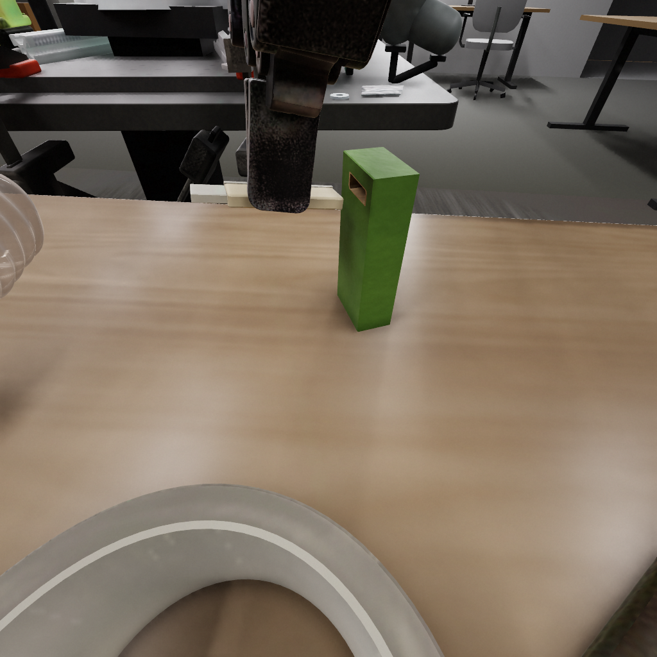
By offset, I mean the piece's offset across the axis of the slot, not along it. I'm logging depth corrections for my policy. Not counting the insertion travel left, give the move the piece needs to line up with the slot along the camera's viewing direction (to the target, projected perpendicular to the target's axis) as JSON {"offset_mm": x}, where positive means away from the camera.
{"offset_mm": -5.5}
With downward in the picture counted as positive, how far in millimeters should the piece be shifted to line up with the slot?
-2.4 mm
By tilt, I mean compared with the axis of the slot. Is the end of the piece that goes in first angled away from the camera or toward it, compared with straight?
away
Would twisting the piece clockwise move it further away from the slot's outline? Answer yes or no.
No
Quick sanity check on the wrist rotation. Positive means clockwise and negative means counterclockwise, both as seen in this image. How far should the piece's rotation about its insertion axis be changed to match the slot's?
6°
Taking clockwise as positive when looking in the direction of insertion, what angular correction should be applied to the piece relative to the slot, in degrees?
6°
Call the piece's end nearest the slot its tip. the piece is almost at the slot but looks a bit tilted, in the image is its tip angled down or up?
its tip is angled down.
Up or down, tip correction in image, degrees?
Up 8°
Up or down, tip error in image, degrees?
Down 8°
